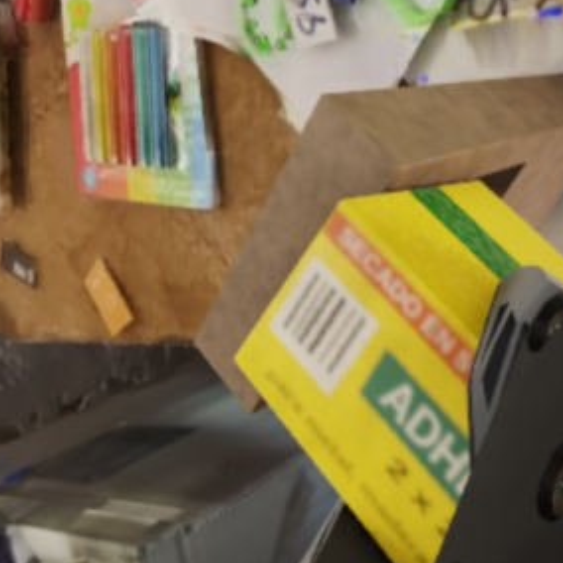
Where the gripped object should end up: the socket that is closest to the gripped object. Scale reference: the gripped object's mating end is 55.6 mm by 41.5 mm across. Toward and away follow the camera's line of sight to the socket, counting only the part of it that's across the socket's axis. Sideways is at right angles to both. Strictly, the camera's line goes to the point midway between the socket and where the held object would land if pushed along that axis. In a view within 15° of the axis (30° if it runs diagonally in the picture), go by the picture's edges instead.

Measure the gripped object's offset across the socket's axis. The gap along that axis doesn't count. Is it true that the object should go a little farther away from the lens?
Yes
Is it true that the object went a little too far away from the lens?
No
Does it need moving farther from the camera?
Yes.
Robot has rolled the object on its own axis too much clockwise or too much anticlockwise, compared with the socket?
clockwise
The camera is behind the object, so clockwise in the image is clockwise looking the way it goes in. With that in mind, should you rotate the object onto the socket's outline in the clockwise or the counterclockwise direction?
Rotate it in the counterclockwise direction.
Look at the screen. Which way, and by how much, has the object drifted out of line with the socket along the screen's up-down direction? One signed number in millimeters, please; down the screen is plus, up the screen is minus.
+13.6 mm
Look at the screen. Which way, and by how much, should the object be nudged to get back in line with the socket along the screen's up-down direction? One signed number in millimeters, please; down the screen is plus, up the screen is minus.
-13.6 mm
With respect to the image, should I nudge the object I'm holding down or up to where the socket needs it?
up
